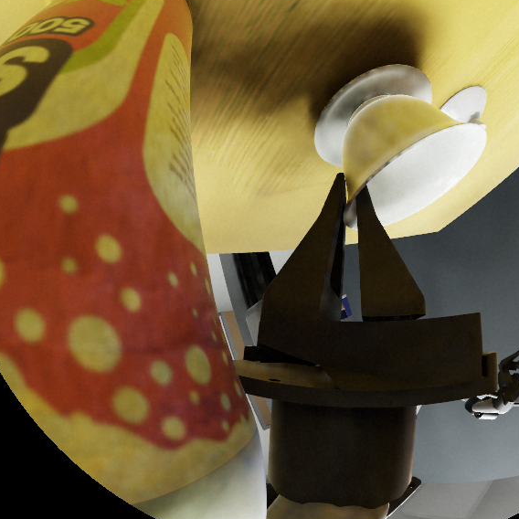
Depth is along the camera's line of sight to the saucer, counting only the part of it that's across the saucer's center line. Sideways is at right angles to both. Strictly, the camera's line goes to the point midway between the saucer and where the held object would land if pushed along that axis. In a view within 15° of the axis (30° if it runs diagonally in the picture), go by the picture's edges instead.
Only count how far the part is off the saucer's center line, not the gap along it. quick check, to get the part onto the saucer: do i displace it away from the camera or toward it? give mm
away from the camera, 17.5 mm
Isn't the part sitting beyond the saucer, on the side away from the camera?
No
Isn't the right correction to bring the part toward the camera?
No
